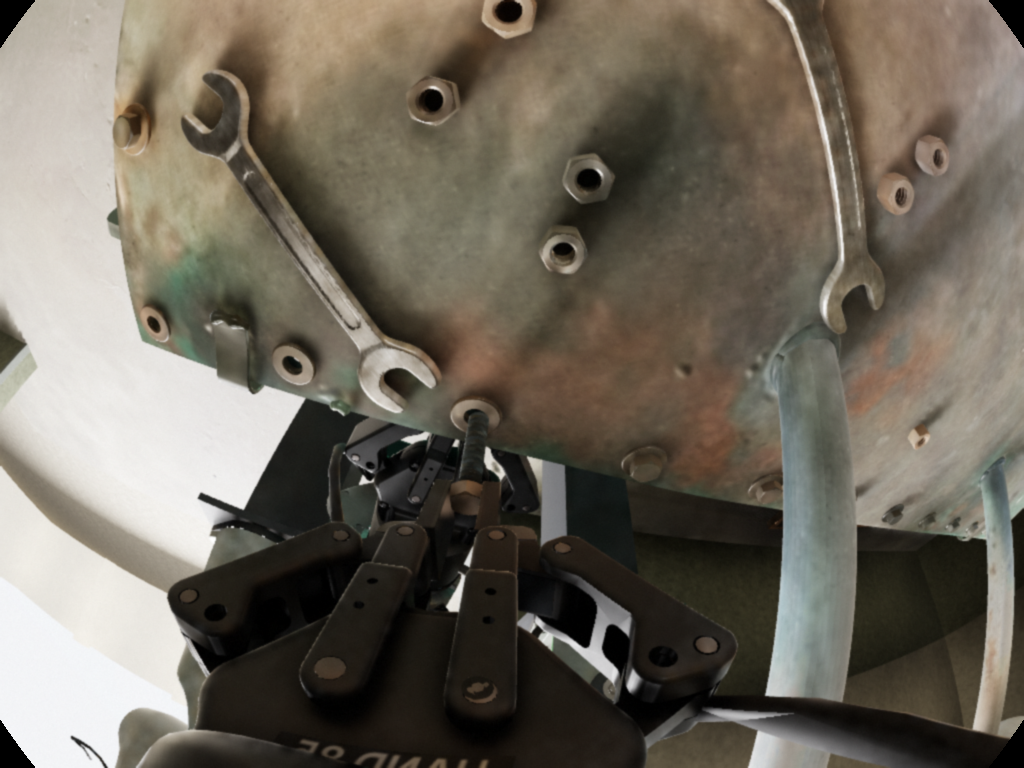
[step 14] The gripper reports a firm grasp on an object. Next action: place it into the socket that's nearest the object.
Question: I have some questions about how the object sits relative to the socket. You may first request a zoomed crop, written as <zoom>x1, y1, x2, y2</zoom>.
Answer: <zoom>420, 370, 540, 490</zoom>
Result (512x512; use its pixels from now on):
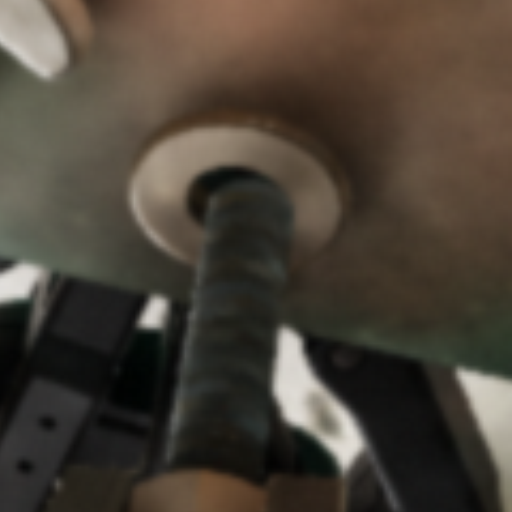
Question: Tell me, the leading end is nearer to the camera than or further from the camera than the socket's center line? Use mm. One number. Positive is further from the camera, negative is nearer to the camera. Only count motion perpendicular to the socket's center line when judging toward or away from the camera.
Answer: -2.8
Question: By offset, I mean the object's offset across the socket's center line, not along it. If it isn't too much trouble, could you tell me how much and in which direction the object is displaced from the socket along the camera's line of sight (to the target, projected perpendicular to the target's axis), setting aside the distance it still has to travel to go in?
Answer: 2.8 mm toward the camera
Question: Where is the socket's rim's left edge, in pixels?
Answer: (185,193)
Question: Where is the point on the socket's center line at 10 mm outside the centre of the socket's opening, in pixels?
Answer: (225,269)
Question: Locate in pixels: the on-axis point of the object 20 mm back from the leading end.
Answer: (231,350)
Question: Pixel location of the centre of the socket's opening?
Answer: (237,203)
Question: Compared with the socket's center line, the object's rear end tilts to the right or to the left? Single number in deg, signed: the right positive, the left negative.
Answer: 1
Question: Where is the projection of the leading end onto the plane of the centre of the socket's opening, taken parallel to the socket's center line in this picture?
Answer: (255,187)
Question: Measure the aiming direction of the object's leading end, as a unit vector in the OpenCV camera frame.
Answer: [0.05, -0.64, 0.77]
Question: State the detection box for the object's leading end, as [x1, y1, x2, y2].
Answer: [210, 174, 295, 235]
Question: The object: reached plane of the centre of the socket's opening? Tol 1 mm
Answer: No
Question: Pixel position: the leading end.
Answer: (252,205)
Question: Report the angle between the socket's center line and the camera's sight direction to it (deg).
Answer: 44
